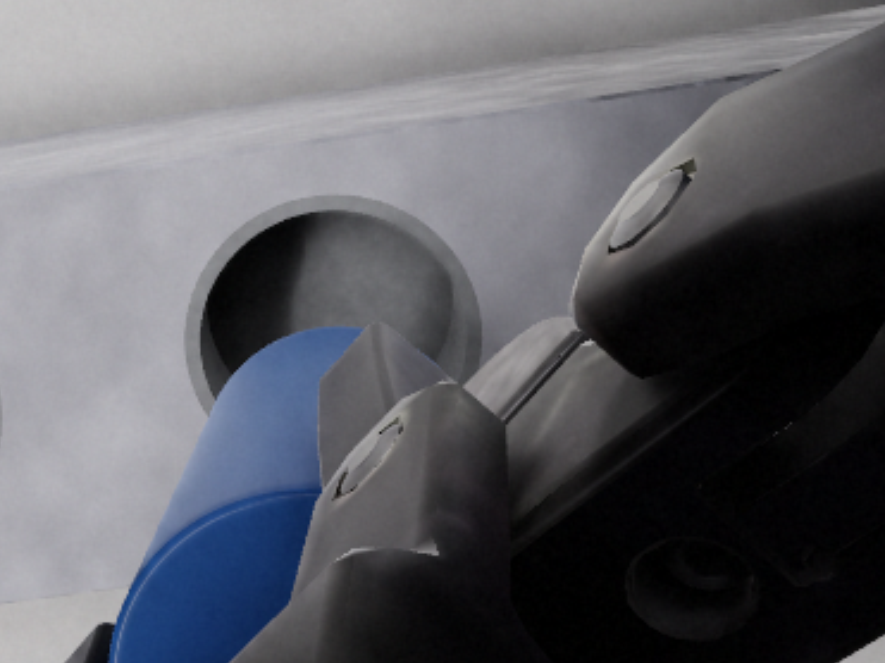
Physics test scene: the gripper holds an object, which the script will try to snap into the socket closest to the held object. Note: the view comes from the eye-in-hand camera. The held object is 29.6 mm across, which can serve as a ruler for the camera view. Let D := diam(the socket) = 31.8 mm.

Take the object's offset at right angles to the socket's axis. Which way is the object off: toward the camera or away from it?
Away from the camera, 6.9 mm.

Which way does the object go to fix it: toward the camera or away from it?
Toward the camera, 6.9 mm.

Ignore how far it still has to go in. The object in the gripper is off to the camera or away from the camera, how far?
Away from the camera, 6.9 mm.

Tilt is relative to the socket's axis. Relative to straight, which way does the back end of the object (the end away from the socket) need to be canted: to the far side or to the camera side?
Far side

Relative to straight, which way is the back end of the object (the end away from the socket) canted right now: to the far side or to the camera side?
Camera side

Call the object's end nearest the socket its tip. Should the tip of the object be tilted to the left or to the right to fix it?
The tip should be tilted to the left.
